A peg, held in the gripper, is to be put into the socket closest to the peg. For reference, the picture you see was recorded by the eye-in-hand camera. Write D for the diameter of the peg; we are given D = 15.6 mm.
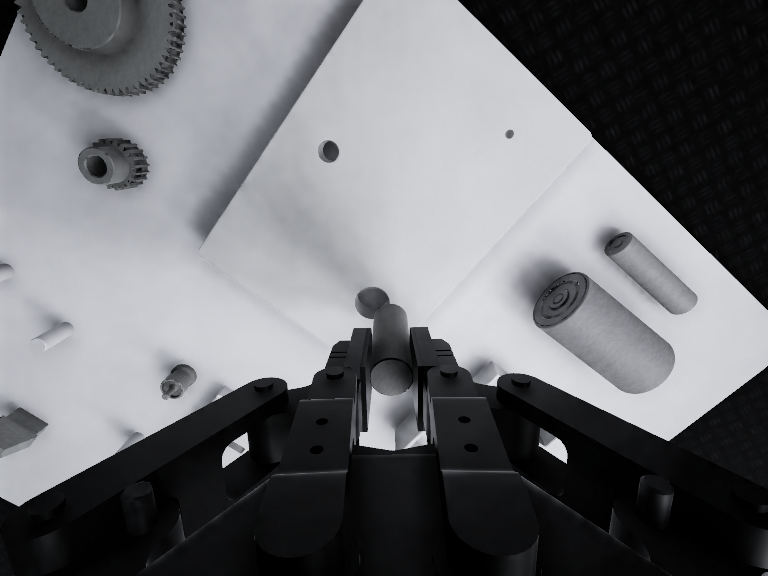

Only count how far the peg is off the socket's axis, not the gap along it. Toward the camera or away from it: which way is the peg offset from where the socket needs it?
Away
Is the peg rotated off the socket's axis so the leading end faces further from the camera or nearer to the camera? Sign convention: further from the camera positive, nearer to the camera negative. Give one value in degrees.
0
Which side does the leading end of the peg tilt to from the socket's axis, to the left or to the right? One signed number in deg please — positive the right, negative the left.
0
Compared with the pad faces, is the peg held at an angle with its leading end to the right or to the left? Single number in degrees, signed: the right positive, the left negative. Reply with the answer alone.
0
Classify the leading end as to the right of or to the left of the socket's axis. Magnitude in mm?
Right, 9.1 mm
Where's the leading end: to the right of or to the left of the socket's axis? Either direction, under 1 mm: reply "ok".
Right
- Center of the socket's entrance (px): [372, 303]
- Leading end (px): [390, 318]
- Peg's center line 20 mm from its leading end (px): [390, 339]
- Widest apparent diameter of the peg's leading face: 34 px
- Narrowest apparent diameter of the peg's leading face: 30 px
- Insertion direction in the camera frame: [0.02, -0.35, 0.94]
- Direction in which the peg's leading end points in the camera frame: [0.01, -0.35, 0.94]
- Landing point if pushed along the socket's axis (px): [390, 310]
